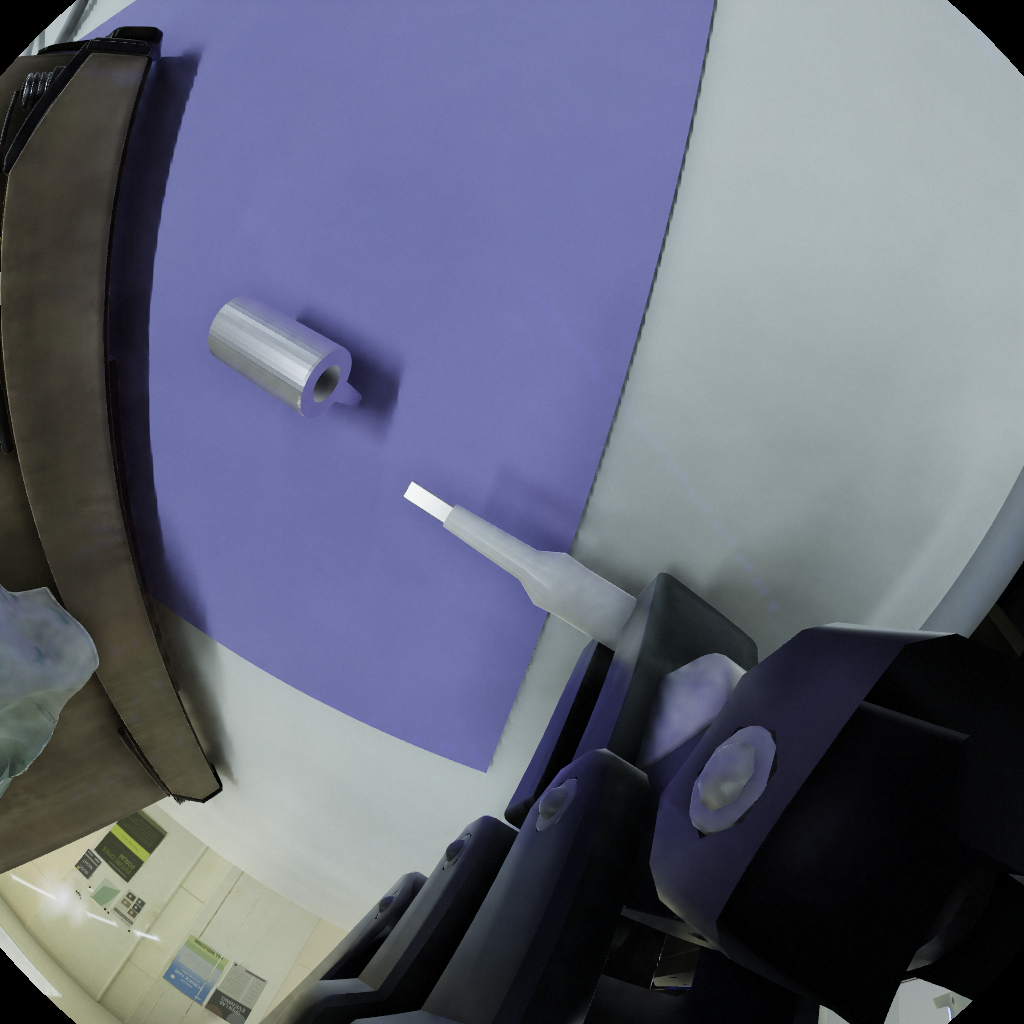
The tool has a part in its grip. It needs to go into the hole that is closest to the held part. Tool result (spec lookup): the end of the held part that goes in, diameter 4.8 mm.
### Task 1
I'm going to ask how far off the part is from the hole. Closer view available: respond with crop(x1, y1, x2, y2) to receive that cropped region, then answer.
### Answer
crop(190, 250, 610, 670)
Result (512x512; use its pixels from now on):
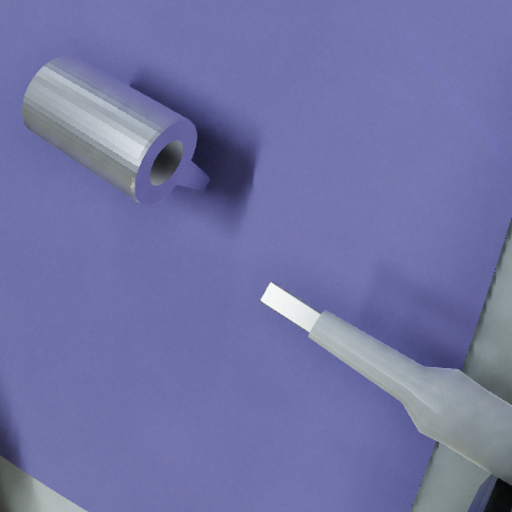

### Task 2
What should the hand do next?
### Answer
Move the part 7 mm up in the image and 7 mm away from the camera. Then guide it straight in.

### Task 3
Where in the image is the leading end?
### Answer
(266, 290)

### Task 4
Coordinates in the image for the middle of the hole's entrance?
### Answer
(166, 163)

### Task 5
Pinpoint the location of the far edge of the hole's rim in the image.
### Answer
(175, 170)

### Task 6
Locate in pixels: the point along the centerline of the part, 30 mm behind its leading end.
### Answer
(467, 418)

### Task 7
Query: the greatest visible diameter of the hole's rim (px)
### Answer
51 px

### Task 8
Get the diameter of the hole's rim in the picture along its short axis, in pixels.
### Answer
23 px

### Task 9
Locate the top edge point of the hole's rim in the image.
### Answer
(181, 141)

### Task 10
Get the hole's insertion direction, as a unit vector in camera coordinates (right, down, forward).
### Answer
[-0.85, -0.53, 0.01]

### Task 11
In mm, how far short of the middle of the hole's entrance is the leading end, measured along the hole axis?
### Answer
25 mm

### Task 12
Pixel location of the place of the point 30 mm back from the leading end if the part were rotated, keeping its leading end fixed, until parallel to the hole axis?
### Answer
(467, 416)

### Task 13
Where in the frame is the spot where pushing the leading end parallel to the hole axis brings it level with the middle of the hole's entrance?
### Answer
(120, 195)
